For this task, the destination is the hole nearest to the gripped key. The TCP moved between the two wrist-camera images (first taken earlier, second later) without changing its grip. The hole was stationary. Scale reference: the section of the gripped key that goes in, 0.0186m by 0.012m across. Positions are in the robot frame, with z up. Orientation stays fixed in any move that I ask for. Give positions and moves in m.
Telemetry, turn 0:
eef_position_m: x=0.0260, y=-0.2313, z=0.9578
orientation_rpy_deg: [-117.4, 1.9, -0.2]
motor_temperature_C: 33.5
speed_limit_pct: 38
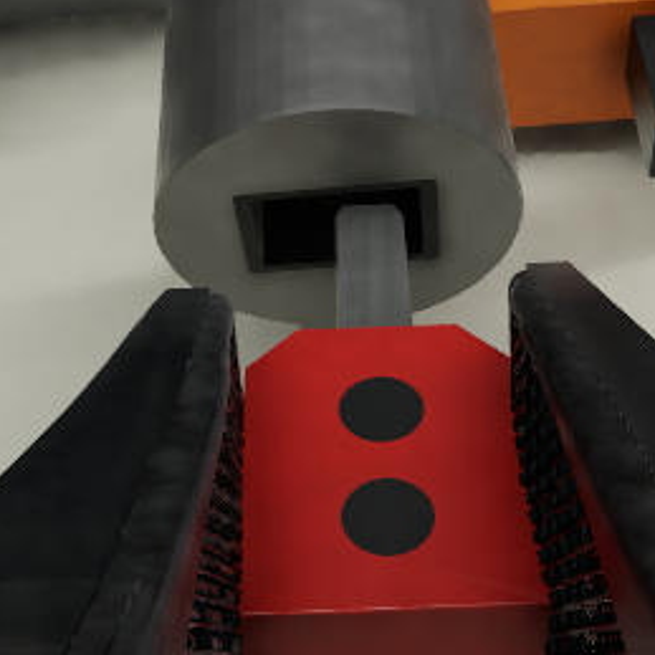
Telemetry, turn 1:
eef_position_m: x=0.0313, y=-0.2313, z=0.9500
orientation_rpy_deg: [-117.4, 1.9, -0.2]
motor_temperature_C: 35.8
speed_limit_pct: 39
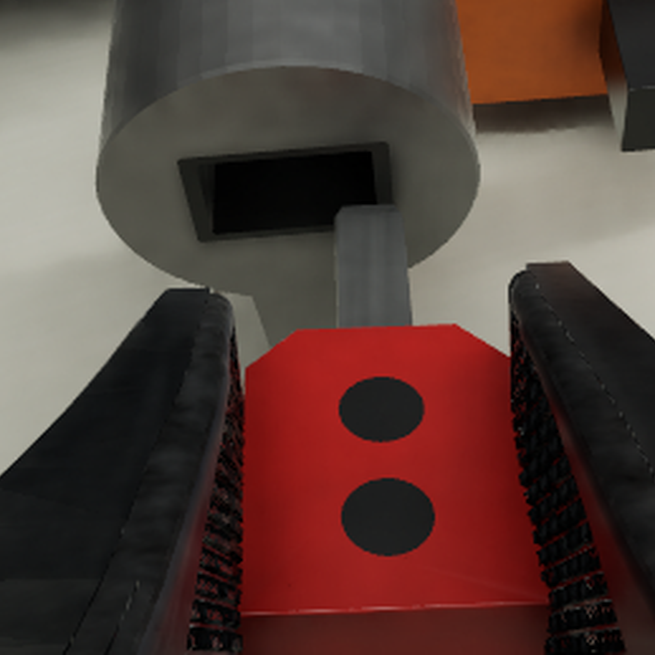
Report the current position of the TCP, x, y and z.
x=0.0313, y=-0.2313, z=0.9500
